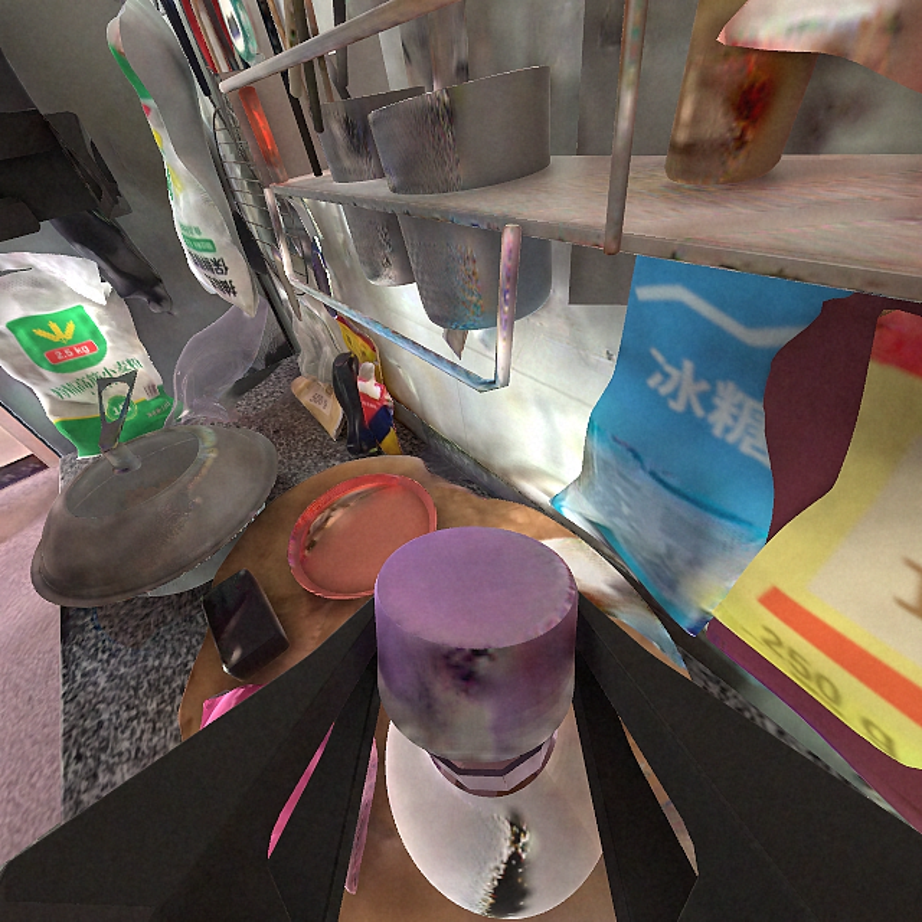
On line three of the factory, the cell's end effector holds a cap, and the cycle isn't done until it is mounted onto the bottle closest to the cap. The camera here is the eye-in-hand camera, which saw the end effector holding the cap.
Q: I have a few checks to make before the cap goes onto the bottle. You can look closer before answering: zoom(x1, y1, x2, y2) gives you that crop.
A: zoom(340, 510, 680, 850)
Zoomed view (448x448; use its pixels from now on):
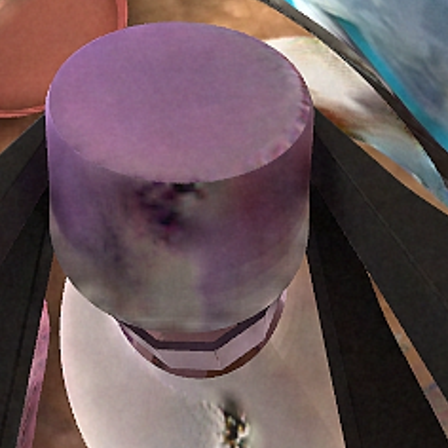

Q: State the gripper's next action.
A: Swing the cap's tail end 12.6° to the left and 22.4° nearer to the camera, pivoting on its leading end. Then slide it straight on.
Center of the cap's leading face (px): [177, 203]
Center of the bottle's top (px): [185, 228]
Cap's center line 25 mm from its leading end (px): [178, 95]
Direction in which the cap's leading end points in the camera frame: [0.01, 0.94, 0.33]
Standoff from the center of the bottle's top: 14.8 mm
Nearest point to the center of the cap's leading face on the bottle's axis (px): [178, 203]
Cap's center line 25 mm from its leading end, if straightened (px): [161, 147]
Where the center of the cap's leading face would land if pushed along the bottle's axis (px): [185, 227]
